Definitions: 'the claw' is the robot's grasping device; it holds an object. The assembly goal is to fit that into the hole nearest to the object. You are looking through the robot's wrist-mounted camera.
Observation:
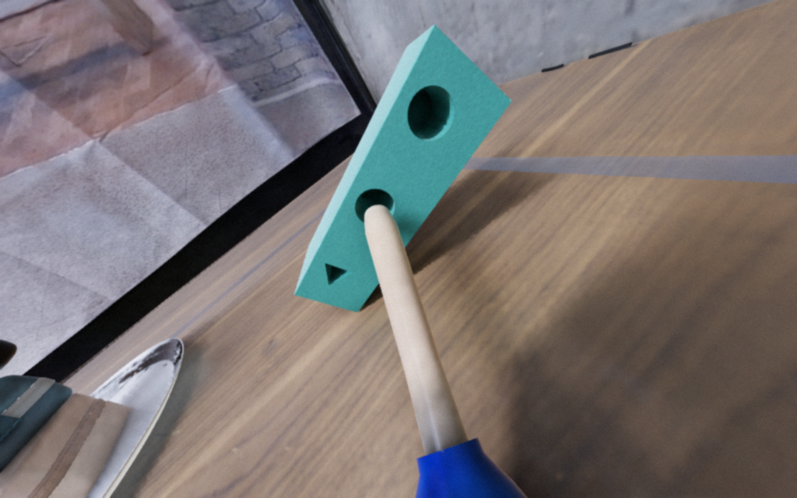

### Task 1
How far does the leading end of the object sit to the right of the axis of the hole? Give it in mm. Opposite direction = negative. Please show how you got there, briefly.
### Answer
Leading end at [376, 212], hole at [375, 208]
Gap along the axis ≈ 6.0 mm
Pushed straight in, it lands at [375, 208]
Its miss has a component of 0.4 px to the right
Scale that way ≈ 1.77 px/mm
Offset = 0.4 / 1.77 = 0.2 mm
Answer: +0.2
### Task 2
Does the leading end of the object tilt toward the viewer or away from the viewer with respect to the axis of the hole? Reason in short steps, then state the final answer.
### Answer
If it were straight, the object would be seen about 26° from end-on
It's seen about 40° from end-on
Its back end leans 40 - 26 = 14° away from the viewer, so its leading end points toward the viewer
Answer: toward
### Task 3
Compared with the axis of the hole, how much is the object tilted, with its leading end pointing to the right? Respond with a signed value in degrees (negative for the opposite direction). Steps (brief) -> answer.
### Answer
Leading end at [376, 212]
50 mm back along its center line: [399, 289]
If it were straight, that would be at [386, 272]
The difference has a component of 11.2 px to the right
At about 2.58 px/mm, that's 11.2 / 2.58 = 4.3 mm
Its back end leans asin(4.3 / 50) = 5° that way, so its leading end points to the left
Answer: -5
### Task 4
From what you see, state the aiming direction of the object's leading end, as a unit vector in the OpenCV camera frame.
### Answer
[-0.25, -0.72, 0.64]
